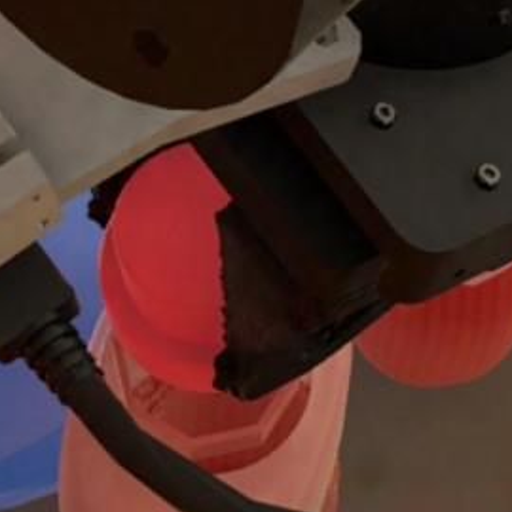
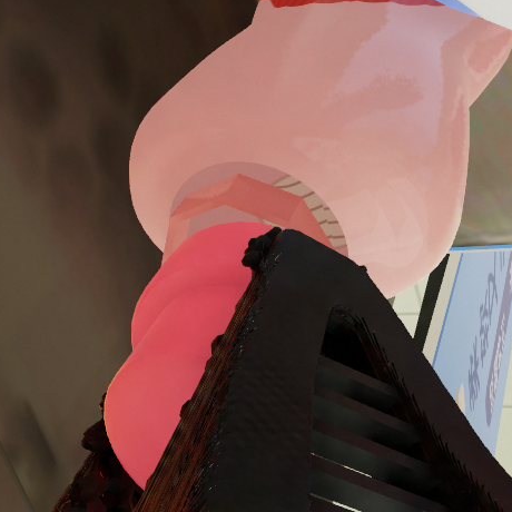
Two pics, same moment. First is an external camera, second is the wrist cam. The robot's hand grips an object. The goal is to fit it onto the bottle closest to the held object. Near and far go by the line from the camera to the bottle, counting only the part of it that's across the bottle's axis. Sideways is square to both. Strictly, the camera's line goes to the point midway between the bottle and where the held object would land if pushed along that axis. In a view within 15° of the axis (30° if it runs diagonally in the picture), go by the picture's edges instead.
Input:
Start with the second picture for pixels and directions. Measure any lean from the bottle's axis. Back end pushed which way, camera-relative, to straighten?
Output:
Away from the camera.

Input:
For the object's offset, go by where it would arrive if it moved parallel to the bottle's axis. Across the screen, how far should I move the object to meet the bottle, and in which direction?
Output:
7 mm to the left

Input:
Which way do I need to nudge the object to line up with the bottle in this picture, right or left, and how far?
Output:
Left, 7 mm

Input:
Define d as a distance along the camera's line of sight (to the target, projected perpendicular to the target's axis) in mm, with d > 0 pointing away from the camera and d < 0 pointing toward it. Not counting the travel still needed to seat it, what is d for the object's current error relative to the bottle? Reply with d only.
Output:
-4

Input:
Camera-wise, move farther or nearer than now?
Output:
Farther

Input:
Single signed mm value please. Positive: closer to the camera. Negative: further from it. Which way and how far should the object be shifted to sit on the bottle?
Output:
-4
